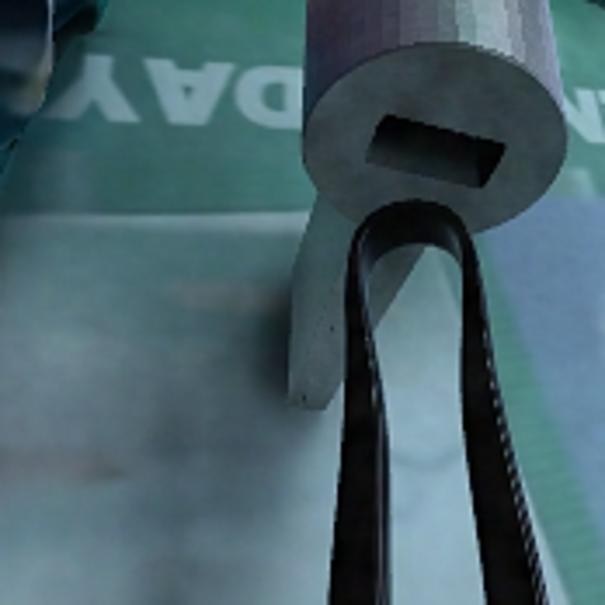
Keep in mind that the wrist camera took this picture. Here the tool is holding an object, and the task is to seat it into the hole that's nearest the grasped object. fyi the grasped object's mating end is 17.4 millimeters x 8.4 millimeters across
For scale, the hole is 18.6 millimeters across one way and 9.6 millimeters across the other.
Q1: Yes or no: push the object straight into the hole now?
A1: No. Tilt the object's back end 3 degrees to the near side, pivoting on its leading end. Turn it 25 degrees clockwise, as seen from its back end. Shift the object 4.0 mm right and 1.2 mm to the near side. Then slide it straight in.
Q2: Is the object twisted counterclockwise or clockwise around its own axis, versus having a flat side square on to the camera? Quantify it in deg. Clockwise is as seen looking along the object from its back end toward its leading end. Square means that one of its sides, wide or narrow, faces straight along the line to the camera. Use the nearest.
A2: counterclockwise, 3 degrees
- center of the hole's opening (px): [435, 153]
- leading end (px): [409, 217]
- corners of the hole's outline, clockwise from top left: [383, 112], [509, 144], [483, 190], [361, 162]
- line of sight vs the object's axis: 50 degrees
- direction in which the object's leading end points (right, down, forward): [-0.07, -0.85, 0.53]
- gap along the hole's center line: 10.7 mm
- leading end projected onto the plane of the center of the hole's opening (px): [407, 160]
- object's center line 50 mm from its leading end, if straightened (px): [422, 558]
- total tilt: 3 degrees
